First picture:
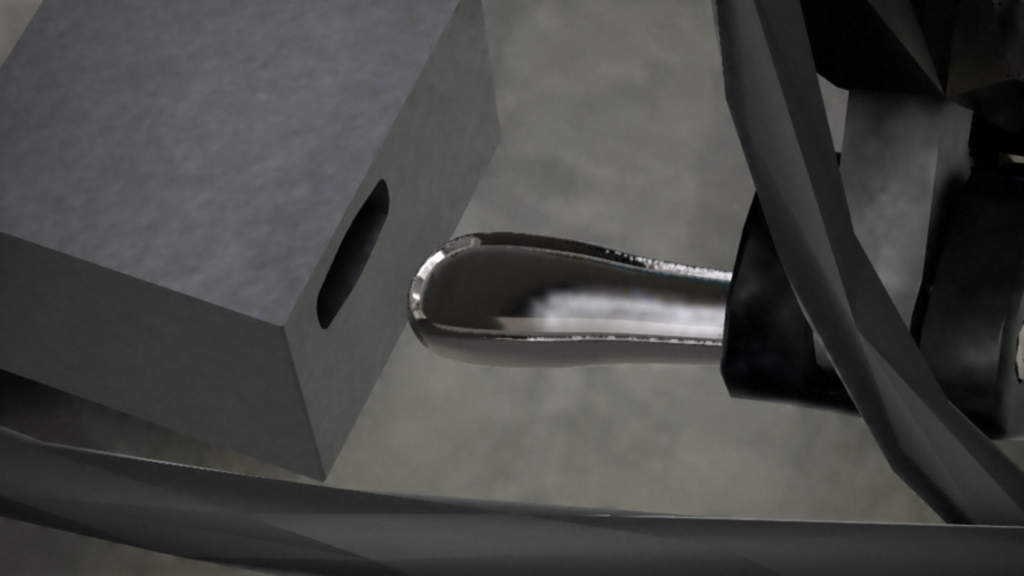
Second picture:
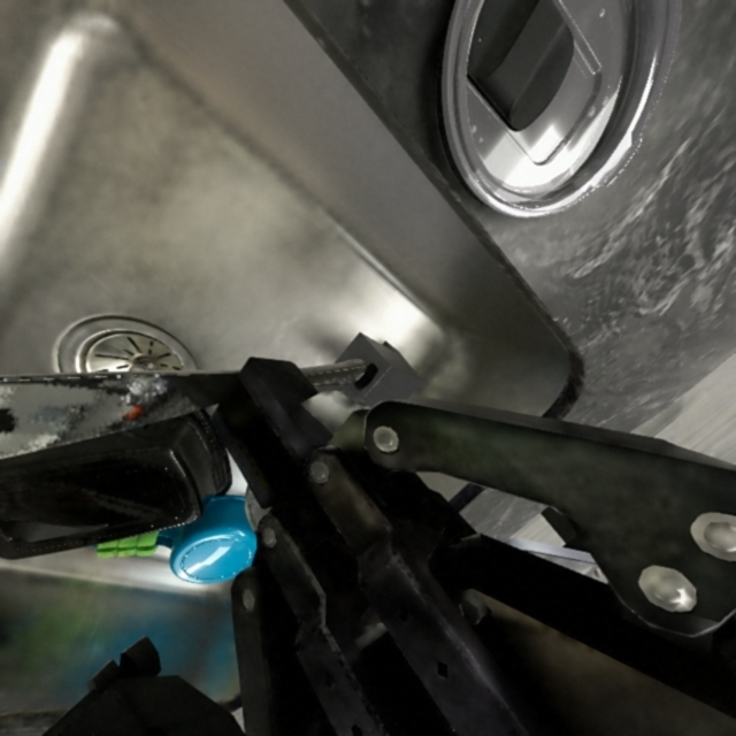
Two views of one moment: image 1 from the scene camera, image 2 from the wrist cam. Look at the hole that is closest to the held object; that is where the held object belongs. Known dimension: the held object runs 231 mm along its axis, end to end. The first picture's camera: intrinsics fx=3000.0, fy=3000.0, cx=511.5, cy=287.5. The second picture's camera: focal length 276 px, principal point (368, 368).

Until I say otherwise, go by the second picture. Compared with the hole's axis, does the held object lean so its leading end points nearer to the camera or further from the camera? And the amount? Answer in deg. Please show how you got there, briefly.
Leading end at (359, 371)
50 mm back along its center line: (329, 374)
If it were straight, that would be at (310, 352)
The difference has a component of 21.0 px nearer to the camera
At about 1.18 px/mm, that's 21.0 / 1.18 = 17.8 mm
Its tail end leans asin(17.8 / 50) = 21° that way, so its leading end points further from the camera
Answer: 21 deg further
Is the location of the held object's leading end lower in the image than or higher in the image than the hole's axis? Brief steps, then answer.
Leading end at (359, 371), hole at (365, 376)
Gap along the axis ≈ 12.2 mm
Pushed straight in, it lands at (368, 374)
Its miss has a component of 2.9 px toward the top of the picture
Scale that way ≈ 1.28 px/mm
Offset = 2.9 / 1.28 = 2.3 mm
Answer: higher
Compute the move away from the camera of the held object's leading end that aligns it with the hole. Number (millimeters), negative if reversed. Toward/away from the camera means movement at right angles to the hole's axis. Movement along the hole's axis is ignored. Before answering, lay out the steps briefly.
The second picture: leading end at (359, 371), hole at (365, 376)
The first picture: leading end at (420, 291), hole at (353, 254)
Let g be the gap along the axis, d the offset away from the second picture's camera, and s the offset downward in the second picture
s ≈ -2.3 mm
In the second picture it looks 6.0 mm out along the axis: 0.61 g + 0.79 d + 0.01 s = 6.0
In the first picture it looks 10.9 mm out along the axis: 0.95 g + 0.32 d + 0.02 s = 10.9
Solving: g = 12.1 mm, d = -1.7 mm
Answer: 1.7
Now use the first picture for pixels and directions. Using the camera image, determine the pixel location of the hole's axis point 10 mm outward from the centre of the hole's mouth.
(415, 274)
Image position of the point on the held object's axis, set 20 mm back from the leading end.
(532, 301)
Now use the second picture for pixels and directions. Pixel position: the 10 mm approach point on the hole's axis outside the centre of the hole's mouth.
(358, 374)
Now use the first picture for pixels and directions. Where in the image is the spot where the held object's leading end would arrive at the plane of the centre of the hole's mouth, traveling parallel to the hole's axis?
(344, 266)
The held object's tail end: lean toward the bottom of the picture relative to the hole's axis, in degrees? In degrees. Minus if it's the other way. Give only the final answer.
-10
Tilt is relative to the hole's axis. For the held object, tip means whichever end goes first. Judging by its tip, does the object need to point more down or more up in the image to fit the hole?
up
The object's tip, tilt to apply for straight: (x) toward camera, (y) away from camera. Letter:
x
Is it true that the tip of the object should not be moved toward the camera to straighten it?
No
